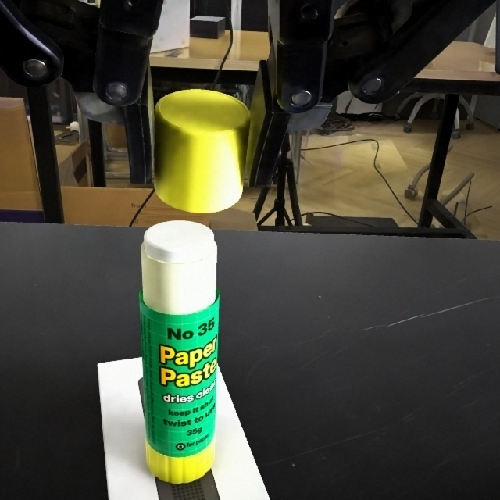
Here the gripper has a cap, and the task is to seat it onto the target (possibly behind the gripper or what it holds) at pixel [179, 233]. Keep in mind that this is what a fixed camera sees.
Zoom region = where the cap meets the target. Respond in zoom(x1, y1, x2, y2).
zoom(100, 110, 310, 320)
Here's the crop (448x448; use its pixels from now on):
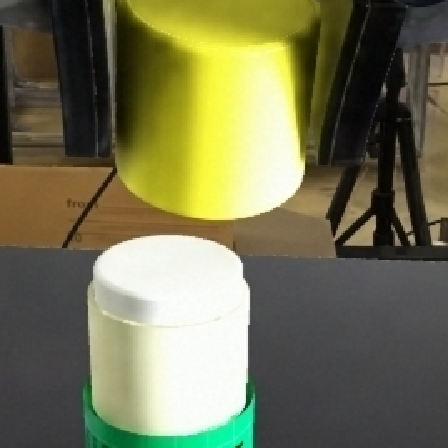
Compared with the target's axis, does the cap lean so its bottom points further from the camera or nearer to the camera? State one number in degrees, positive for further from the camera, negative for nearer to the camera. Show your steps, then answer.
If it were straight, the cap would be seen about 70° from end-on
It's seen about 55° from end-on
Its rear end leans 70 - 55 = 15° nearer to the camera, so its bottom points further from the camera
=> 15
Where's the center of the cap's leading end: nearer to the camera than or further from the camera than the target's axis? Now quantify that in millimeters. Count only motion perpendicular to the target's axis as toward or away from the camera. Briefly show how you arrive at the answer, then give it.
Bottom at [210, 163], target at [168, 263]
Gap along the axis ≈ 17.2 mm
Pushed straight on, it lands at [209, 259]
Its miss has a component of 4.2 px further from the camera
Scale that way ≈ 2.54 px/mm
Offset = 4.2 / 2.54 = 1.7 mm
=> 1.7 mm further
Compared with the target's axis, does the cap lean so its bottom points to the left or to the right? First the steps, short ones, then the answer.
Bottom at [210, 163]
20 mm back along its center line: [217, 53]
If it were straight, that would be at [211, 40]
The difference has a component of 4.9 px to the right
At about 6.59 px/mm, that's 4.9 / 6.59 = 0.7 mm
Its rear end leans asin(0.7 / 20) = 2° that way, so its bottom points to the left
=> Left
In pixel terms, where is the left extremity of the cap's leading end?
[115, 158]
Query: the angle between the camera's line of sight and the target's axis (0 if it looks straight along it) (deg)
65
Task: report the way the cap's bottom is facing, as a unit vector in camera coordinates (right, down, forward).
[-0.11, 0.75, 0.65]
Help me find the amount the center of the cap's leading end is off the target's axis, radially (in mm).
7.0
